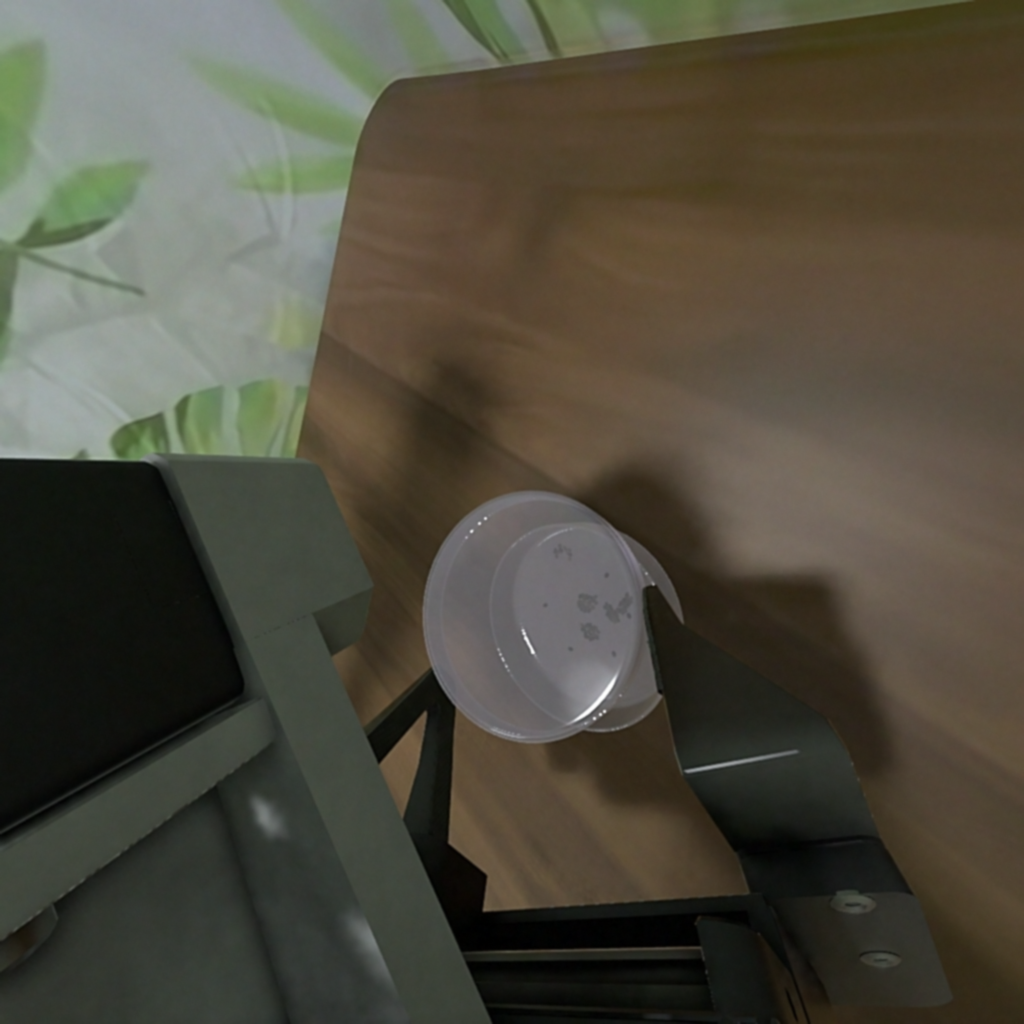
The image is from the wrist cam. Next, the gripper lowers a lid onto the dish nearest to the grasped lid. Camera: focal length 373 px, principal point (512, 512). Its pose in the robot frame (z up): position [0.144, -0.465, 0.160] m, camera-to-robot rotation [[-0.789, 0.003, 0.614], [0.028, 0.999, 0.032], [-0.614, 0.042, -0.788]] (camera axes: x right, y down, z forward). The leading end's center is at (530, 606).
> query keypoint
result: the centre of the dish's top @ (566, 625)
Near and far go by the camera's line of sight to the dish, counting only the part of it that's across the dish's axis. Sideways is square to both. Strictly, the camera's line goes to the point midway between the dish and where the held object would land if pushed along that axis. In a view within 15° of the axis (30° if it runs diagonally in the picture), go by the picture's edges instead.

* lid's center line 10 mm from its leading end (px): (518, 606)
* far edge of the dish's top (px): (499, 655)
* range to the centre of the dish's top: 17.0 cm
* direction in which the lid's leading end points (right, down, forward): [0.47, 0.23, 0.85]
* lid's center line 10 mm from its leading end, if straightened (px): (515, 612)
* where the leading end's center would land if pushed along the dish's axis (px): (552, 597)
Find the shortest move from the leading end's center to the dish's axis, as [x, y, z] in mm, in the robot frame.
[-6.4, 11.5, 0.0]
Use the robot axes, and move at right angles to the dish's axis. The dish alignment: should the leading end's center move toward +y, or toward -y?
+y
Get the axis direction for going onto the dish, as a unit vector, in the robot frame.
[0.00, 0.00, -1.00]
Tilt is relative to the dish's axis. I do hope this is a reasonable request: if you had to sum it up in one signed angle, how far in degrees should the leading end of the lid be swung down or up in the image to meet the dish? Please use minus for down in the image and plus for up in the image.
+9°
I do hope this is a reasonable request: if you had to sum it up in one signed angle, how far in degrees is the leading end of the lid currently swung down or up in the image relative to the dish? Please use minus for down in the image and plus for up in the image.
-9°
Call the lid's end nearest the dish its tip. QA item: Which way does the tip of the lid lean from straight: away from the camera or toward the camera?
The tip leans 16° away from the camera.
